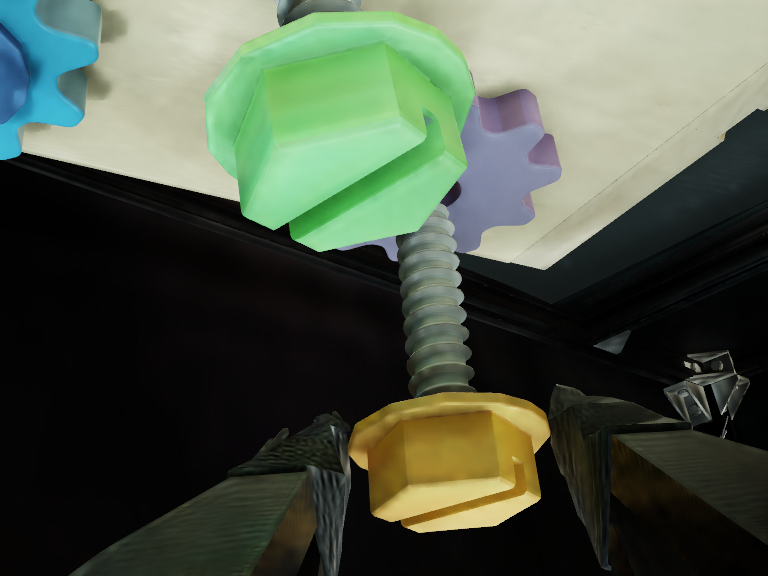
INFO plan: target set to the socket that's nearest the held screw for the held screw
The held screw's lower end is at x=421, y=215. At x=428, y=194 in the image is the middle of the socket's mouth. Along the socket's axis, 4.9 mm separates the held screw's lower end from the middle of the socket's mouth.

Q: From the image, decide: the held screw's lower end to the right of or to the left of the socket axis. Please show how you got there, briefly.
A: Leading end at x=421, y=215, socket at x=428, y=194
Gap along the axis ≈ 4.9 mm
Pushed straight in, it lands at x=418, y=195
Its miss has a component of 9.9 px to the left
Scale that way ≈ 4.94 px/mm
Offset = 9.9 / 4.94 = 2.0 mm
So: left
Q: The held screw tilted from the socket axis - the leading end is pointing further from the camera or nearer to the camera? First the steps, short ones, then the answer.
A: Leading end at x=421, y=215
50 mm back along its center line: x=447, y=451
If it were straight, that would be at x=457, y=458
The difference has a component of 7.3 px nearer to the camera
At about 1.69 px/mm, that's 7.3 / 1.69 = 4.3 mm
Its back end leans asin(4.3 / 50) = 5° that way, so its leading end points further from the camera
So: further
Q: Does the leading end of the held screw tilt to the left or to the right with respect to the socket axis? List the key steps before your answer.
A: Leading end at x=421, y=215
50 mm back along its center line: x=447, y=451
If it were straight, that would be at x=457, y=458
The difference has a component of 8.2 px to the left
At about 5.94 px/mm, that's 8.2 / 5.94 = 1.4 mm
Its back end leans asin(1.4 / 50) = 2° that way, so its leading end points to the right
So: right
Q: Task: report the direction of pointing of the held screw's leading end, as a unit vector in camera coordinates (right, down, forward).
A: [-0.06, -0.84, 0.54]
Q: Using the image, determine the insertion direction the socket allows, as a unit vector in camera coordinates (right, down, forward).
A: [-0.10, -0.88, 0.47]
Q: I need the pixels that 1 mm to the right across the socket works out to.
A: 4.9
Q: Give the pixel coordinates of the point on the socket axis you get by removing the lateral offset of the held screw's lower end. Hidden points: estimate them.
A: x=431, y=214
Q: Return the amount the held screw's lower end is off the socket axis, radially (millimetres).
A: 2.0 mm
